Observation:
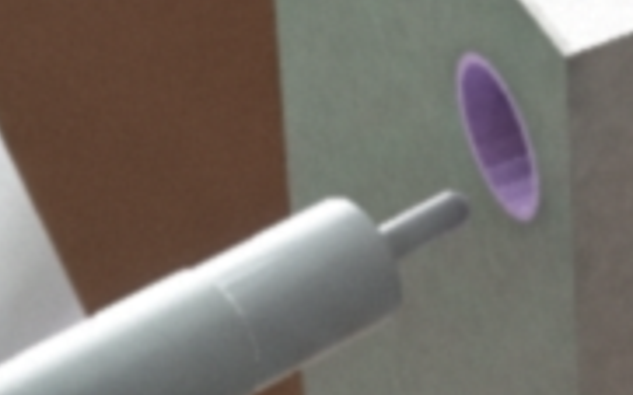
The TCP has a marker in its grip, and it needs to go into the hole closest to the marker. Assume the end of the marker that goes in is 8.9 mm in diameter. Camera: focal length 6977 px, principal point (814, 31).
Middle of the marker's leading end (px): (465, 203)
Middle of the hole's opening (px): (497, 136)
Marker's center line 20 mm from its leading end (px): (236, 325)
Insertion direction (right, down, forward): [0.88, -0.32, 0.36]
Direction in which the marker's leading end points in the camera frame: [0.72, -0.39, 0.57]
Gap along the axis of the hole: 3.0 mm
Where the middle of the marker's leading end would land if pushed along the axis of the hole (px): (505, 188)
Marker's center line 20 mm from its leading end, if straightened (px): (195, 302)
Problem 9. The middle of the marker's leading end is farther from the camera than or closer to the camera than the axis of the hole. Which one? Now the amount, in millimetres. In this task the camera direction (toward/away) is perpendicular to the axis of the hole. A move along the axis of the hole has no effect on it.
2.2 mm farther
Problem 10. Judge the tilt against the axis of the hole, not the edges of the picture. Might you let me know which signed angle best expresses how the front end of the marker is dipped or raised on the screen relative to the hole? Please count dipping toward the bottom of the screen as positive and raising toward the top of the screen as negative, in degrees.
-7°
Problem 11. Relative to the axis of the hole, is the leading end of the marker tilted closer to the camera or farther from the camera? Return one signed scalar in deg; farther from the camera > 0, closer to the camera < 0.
14
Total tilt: 16 degrees
